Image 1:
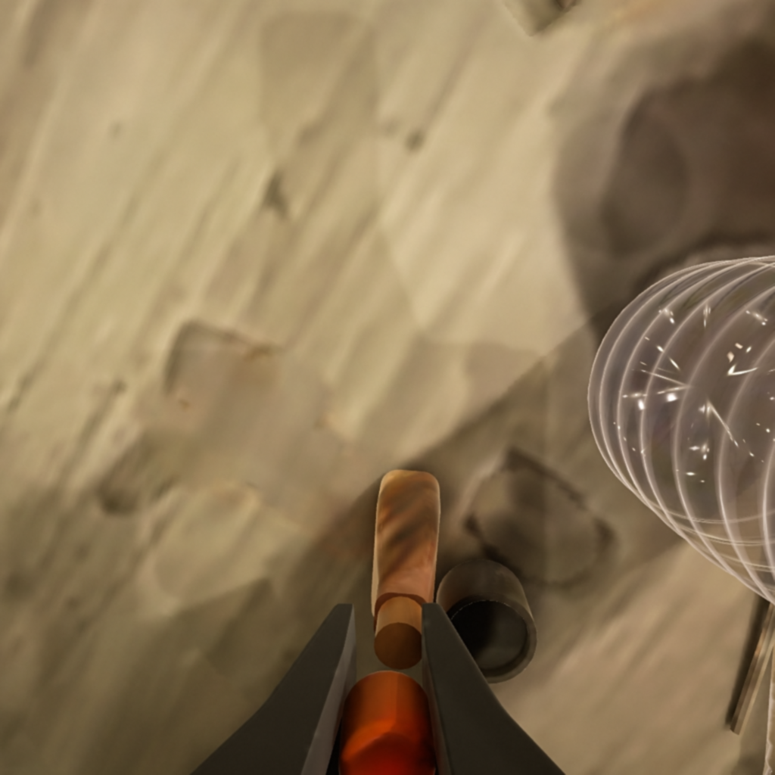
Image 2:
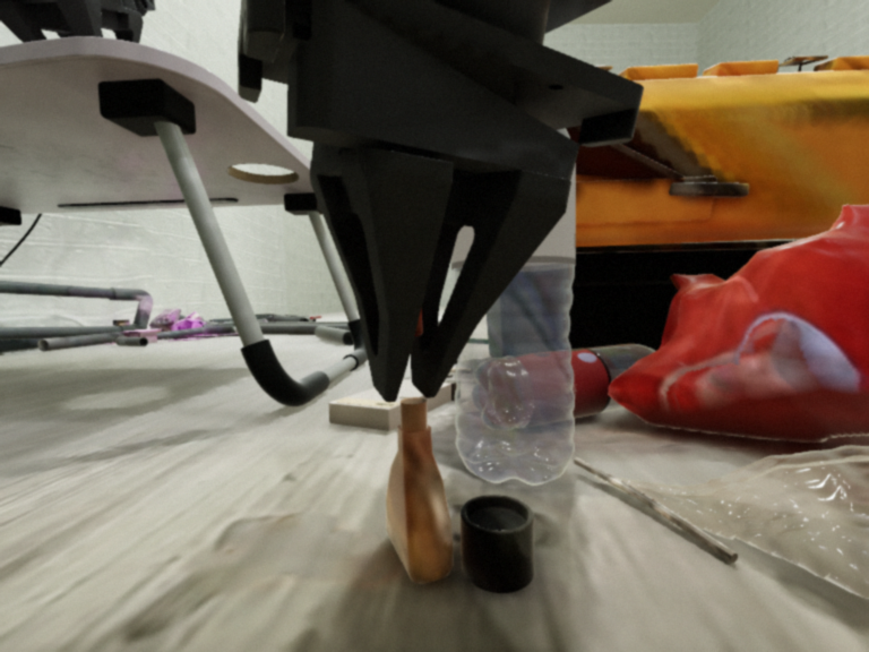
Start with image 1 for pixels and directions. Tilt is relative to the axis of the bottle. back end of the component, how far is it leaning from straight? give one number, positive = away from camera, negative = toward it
-7°

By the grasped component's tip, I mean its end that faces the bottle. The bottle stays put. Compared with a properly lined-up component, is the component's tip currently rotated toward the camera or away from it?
The tip is rotated 7° away from the camera.

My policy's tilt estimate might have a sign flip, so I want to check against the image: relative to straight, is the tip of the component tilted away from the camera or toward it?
The tip is tilted away from the camera.

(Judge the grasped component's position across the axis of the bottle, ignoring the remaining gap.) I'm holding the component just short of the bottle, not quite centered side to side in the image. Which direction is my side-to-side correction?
Rightward.

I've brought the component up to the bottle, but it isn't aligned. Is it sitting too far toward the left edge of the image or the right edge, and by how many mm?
The left edge, 1.2 mm

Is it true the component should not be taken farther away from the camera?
No

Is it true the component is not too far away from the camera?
Yes

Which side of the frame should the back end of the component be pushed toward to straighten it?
Left

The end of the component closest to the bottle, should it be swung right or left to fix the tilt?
It should be swung right.
